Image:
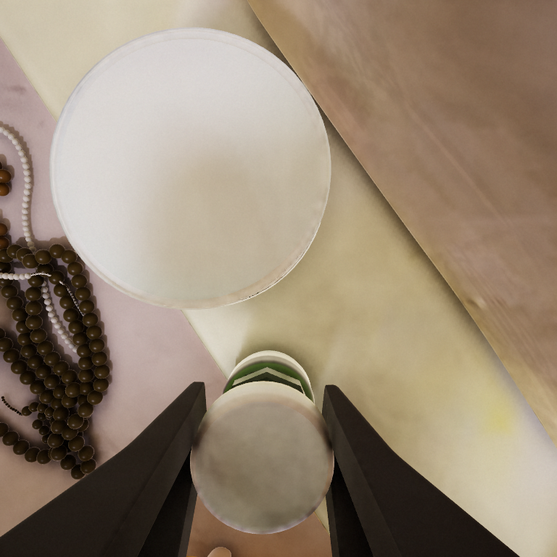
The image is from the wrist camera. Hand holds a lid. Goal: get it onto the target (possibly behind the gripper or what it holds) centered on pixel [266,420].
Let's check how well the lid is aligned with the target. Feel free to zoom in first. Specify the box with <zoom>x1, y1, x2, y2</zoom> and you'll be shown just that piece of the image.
<zoom>160, 310, 380, 530</zoom>
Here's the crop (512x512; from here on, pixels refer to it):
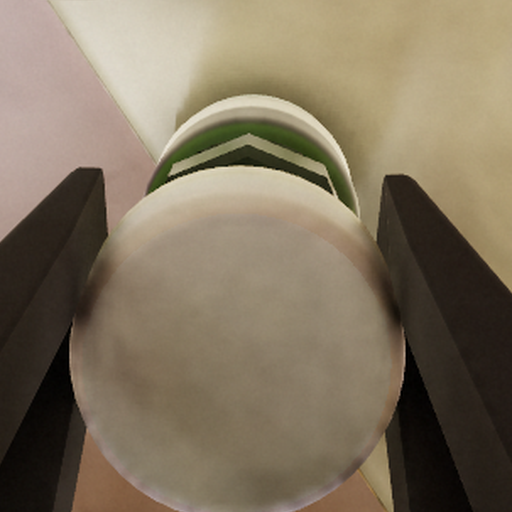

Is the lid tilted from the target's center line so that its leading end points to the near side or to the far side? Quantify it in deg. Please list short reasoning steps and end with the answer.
If it were straight, the lid would be seen about 23° from end-on
It's seen about 26° from end-on
Its rear end leans 26 - 23 = 3° to the far side, so its leading end points to the near side
So: Near side, 3 degrees

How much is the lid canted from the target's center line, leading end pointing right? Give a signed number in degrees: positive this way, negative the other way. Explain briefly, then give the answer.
Leading end at (240, 318)
10 mm back along its center line: (236, 370)
If it were straight, that would be at (236, 363)
The difference has a component of 1.4 px right
At about 10.7 px/mm, that's 1.4 / 10.7 = 0.1 mm
Its rear end leans asin(0.1 / 10) = 1° that way, so its leading end points left
So: -1

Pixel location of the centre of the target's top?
(247, 256)

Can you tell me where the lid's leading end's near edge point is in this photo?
(253, 165)

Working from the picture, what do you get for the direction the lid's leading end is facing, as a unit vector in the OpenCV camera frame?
[-0.01, -0.07, 1.00]

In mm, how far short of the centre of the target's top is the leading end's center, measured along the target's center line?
17.5 mm

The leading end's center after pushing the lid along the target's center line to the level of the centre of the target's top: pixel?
(245, 259)

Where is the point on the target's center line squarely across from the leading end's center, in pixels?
(242, 315)
